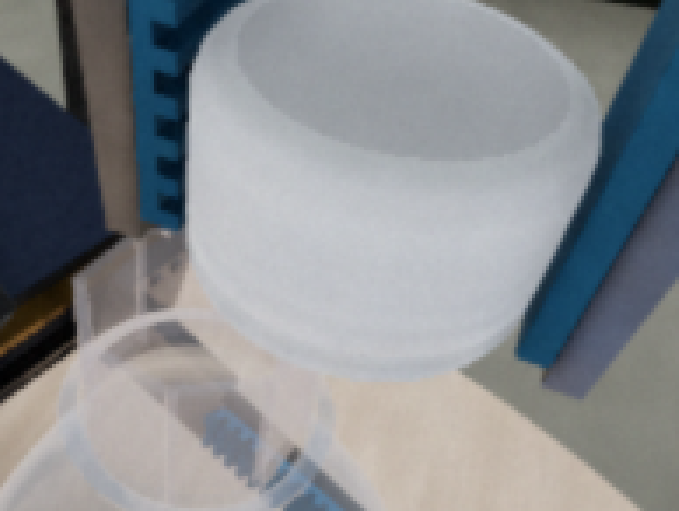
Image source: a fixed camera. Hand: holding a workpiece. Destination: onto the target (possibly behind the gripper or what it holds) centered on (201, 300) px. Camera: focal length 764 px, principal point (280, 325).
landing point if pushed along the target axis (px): (342, 319)
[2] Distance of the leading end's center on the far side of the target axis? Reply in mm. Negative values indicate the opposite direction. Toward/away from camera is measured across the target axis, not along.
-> 0.0
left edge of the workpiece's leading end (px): (195, 242)
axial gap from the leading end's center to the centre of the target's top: 7.6 mm
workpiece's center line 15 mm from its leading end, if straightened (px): (385, 128)
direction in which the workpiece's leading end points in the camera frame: [-0.10, 0.67, 0.74]
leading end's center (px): (355, 264)
